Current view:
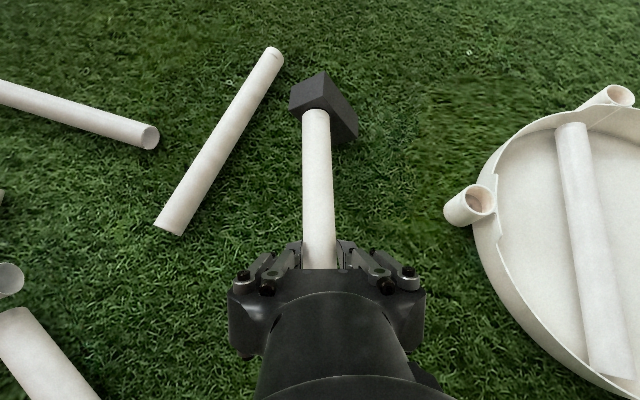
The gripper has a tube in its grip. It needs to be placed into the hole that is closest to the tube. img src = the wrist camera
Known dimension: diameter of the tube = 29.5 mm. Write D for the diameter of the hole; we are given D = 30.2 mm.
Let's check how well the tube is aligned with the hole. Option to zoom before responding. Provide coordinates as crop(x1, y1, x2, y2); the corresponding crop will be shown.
crop(260, 40, 410, 190)
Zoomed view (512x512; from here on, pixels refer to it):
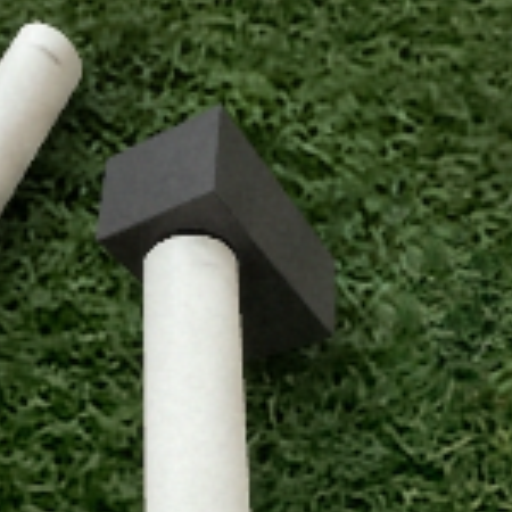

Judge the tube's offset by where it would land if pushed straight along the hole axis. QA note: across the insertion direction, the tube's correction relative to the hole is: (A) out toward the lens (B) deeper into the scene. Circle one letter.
B

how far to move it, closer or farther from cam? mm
farther, 2.6 mm
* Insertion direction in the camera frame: [0.07, -0.93, 0.35]
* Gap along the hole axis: 0.0042 m
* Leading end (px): (190, 266)
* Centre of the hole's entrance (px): (193, 261)
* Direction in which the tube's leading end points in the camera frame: [-0.03, -0.93, 0.36]
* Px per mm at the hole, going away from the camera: 2.0
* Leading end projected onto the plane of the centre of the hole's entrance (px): (191, 255)

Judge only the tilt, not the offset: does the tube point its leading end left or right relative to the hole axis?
Left
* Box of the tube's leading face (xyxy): [144, 234, 236, 295]
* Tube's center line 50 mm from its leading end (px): (194, 403)
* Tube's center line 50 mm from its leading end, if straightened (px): (177, 403)
